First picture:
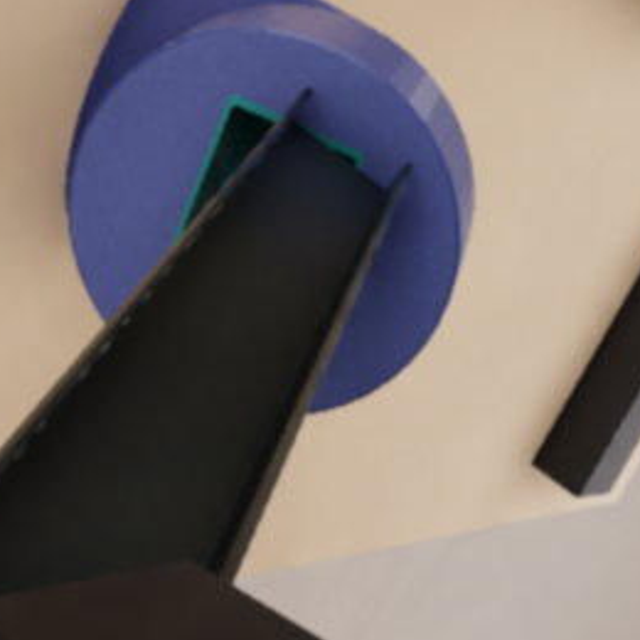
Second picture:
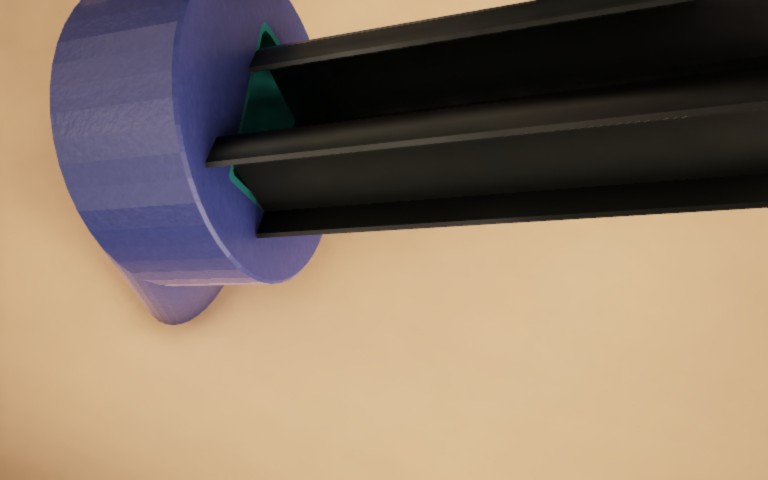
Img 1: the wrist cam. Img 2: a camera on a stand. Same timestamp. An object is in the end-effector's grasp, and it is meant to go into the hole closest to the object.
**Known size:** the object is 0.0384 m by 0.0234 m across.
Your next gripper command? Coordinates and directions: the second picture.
Roll the object 13.5° counterclockwise, as seen from its rear end. Shift the object 2.5 mm toward the top of the picture and 9.4 mm to the far side. Then slide it straight in.
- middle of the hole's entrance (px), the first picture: (255, 226)
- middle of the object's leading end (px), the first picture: (300, 204)
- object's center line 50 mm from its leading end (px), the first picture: (237, 301)
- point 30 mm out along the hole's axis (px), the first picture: (213, 279)
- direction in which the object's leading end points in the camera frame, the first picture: [0.28, -0.17, 0.95]
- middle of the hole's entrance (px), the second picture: (274, 127)
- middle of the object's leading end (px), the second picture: (258, 140)
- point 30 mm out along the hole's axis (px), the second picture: (396, 113)
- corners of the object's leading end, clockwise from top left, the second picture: (259, 43), (299, 121), (258, 240), (203, 165)
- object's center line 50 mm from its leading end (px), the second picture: (483, 113)
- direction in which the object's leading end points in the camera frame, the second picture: [-0.95, 0.05, 0.31]
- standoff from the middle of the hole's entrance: 0.4 mm
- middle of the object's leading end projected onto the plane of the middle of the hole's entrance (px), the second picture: (257, 140)
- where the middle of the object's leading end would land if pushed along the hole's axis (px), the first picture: (300, 204)
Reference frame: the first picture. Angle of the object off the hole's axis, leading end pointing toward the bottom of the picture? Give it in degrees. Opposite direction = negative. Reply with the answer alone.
-0.5
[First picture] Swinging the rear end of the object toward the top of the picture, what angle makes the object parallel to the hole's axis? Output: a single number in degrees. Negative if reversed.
0.5
